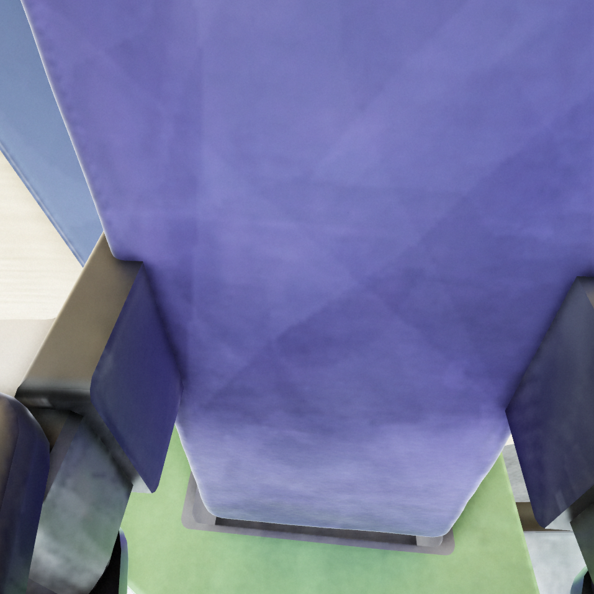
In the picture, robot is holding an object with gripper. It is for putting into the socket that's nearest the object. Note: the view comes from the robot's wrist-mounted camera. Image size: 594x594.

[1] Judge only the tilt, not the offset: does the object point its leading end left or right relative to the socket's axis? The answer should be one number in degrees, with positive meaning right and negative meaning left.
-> -0.6
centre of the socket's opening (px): x=315, y=459

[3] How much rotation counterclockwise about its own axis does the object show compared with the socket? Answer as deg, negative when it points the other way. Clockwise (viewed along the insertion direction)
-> +0.3
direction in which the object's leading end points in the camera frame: [0.04, 0.72, 0.70]
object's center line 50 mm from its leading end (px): x=337, y=305
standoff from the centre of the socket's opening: 2.1 mm
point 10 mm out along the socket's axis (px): x=316, y=437
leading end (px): x=324, y=462

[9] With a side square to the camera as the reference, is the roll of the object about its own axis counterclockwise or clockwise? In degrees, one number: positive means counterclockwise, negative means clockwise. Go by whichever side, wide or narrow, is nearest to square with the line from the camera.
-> +2.9
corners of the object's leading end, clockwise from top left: x=236, y=401, x=419, y=413, x=437, y=540, x=214, y=520
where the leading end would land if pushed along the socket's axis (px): x=324, y=467

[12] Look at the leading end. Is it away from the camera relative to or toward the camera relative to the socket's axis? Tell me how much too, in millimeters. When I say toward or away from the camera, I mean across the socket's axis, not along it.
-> toward, 1.7 mm

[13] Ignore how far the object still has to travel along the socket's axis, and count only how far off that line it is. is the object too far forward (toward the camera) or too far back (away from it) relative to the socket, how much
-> too far forward, 1.7 mm
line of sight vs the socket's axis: 27.1°

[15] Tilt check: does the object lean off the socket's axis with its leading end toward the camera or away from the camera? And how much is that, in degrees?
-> away, 0.1°
